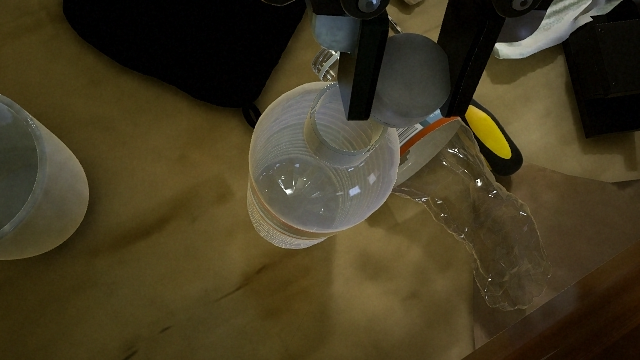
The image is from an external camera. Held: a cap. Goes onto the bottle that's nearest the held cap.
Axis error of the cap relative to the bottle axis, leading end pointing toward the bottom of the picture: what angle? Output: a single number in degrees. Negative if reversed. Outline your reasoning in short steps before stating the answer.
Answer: Leading end at [397, 88]
10 mm back along its center line: [406, 79]
If it were straight, that would be at [406, 76]
The difference has a component of 2.9 px toward the bottom of the picture
At about 3.11 px/mm, that's 2.9 / 3.11 = 0.9 mm
Its back end leans asin(0.9 / 10) = 5° that way, so its leading end points toward the top of the picture
Answer: -5
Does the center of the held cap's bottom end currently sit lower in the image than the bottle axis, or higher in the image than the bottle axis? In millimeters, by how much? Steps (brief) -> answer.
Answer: Leading end at [397, 88], bottle at [350, 117]
Gap along the axis ≈ 3.5 mm
Pushed straight on, it lands at [393, 92]
Its miss has a component of 26.4 px toward the top of the picture
Scale that way ≈ 2.92 px/mm
Offset = 26.4 / 2.92 = 9.0 mm
Answer: higher, 9.0 mm
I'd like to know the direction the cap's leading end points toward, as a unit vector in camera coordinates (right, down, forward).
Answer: [-0.12, 0.10, 0.99]
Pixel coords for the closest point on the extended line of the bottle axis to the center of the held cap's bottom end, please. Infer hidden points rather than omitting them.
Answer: [352, 113]
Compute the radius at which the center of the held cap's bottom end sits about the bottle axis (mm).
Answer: 17.2 mm
